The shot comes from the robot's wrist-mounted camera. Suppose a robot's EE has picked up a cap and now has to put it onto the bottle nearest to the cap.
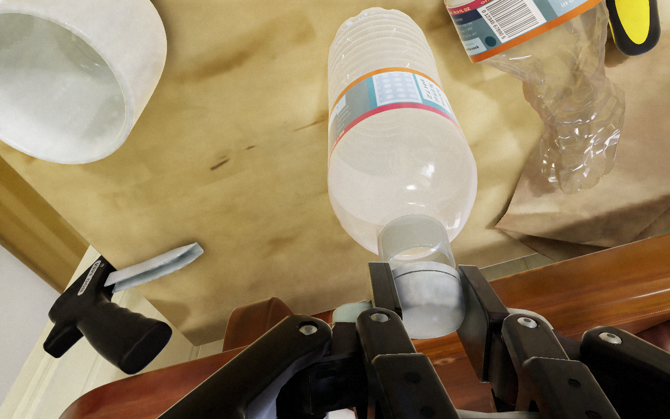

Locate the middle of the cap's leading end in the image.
(420, 282)

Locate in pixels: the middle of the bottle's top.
(418, 271)

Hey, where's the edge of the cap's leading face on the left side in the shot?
(382, 287)

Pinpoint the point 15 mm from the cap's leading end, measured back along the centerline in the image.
(426, 322)

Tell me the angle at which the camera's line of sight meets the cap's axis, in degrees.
58°

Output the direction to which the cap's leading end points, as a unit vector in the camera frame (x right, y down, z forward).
[0.00, -0.76, 0.65]

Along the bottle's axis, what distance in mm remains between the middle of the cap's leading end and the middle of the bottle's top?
4.3 mm

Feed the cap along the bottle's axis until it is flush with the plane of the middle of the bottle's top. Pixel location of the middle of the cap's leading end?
(418, 273)

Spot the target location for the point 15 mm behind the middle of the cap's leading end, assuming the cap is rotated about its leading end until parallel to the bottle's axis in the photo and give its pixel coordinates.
(427, 317)

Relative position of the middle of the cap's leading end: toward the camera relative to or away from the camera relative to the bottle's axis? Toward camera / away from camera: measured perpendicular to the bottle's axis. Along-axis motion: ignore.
away

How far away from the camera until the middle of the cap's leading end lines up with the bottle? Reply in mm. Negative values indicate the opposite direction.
-1.0

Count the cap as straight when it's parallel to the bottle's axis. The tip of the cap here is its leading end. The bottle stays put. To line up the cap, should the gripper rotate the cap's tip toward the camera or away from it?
Rotate the tip 9° away from the camera.

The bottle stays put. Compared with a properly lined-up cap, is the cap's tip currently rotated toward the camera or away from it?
The tip is rotated 9° toward the camera.
